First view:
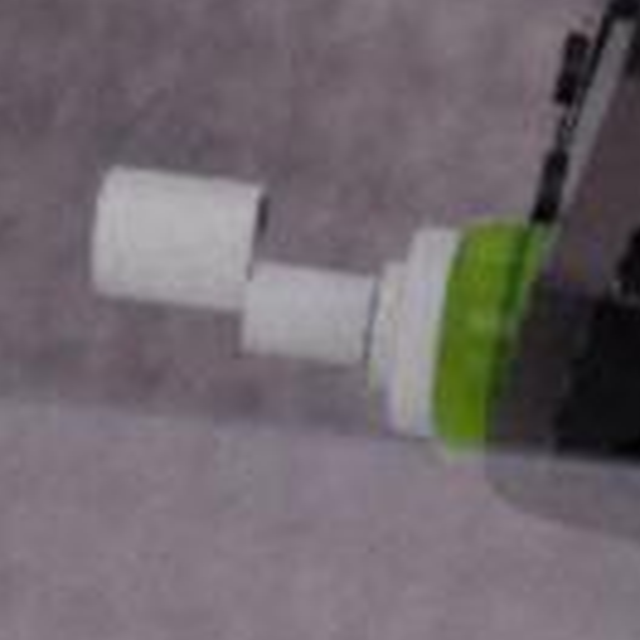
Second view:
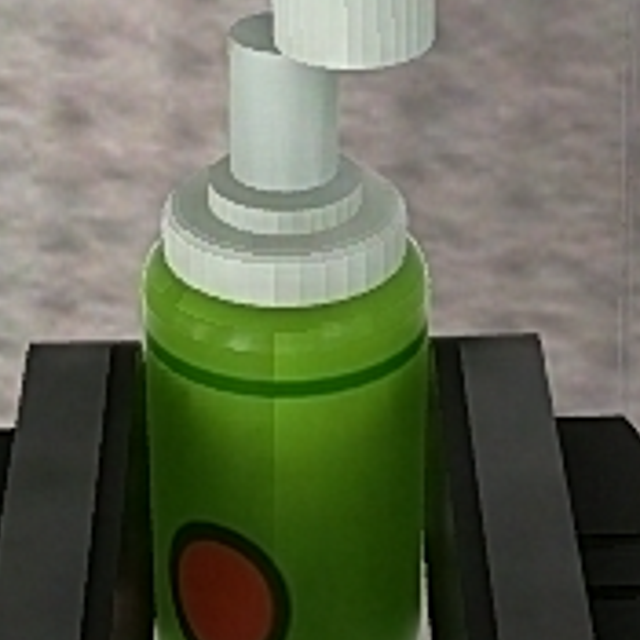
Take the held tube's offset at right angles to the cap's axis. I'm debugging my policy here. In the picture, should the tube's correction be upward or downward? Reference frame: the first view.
Upward
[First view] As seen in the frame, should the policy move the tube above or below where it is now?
Above
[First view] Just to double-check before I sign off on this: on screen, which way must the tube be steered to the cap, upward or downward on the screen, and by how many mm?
Upward, 4.0 mm
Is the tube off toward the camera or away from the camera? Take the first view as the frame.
toward the camera
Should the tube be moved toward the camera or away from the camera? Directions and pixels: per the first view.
away from the camera
